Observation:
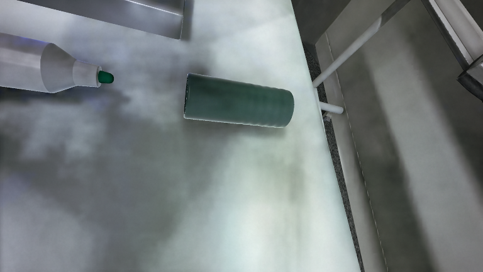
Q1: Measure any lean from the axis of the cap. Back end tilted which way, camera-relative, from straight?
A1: Toward the camera.
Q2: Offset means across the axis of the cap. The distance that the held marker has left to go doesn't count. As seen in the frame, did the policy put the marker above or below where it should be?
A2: Above
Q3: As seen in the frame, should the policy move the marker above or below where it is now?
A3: Below
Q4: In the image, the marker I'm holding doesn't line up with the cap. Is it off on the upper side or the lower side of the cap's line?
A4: upper
